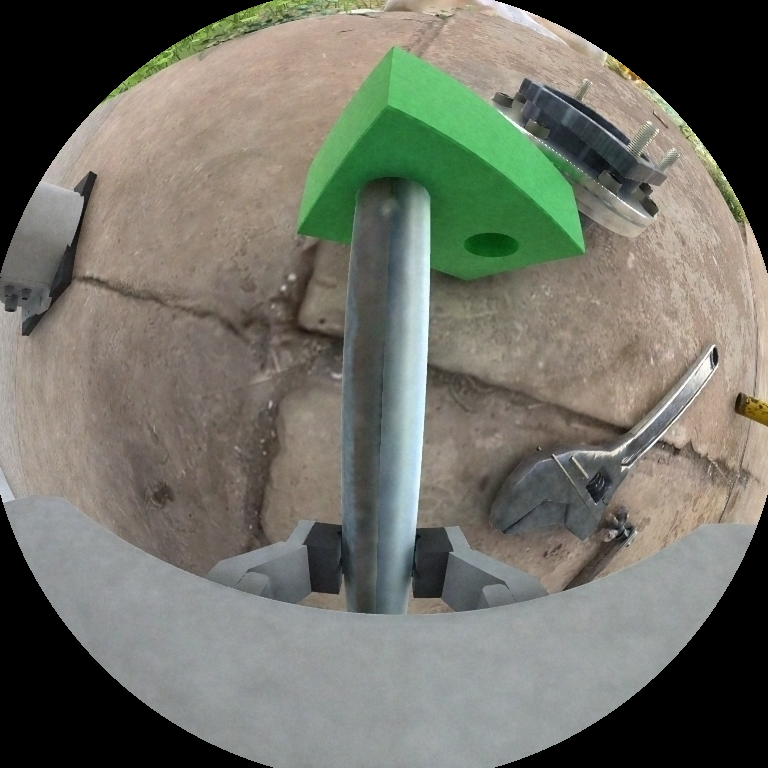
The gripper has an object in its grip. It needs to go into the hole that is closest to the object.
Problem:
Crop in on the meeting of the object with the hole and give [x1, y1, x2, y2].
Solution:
[220, 100, 610, 490]
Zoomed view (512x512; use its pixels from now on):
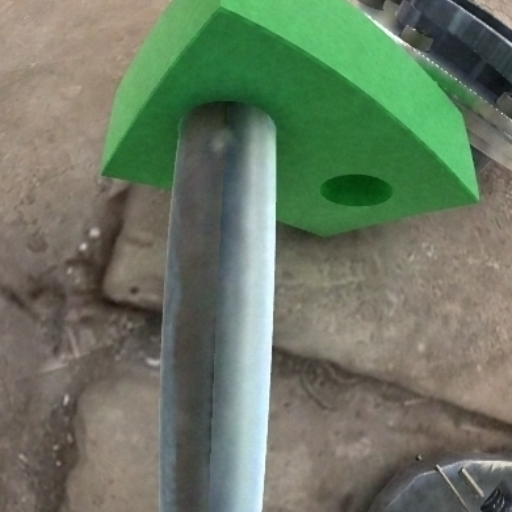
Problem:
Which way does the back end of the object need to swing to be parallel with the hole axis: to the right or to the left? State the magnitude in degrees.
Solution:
left, 1°
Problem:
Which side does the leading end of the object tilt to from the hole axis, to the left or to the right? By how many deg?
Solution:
left, 1°
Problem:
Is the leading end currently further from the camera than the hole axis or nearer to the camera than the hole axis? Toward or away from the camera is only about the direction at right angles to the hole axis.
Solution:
nearer
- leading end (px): (227, 127)
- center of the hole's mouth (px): (227, 131)
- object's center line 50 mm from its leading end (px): (219, 346)
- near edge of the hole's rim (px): (229, 102)
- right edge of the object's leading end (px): (275, 131)
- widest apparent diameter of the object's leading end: 96 px
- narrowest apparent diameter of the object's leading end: 53 px
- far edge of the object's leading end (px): (226, 151)
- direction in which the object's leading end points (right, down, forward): [0.04, -1.00, -0.05]
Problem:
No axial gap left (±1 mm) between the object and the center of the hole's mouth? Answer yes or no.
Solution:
yes
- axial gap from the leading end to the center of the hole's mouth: 0.7 mm
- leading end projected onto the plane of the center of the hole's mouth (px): (227, 125)
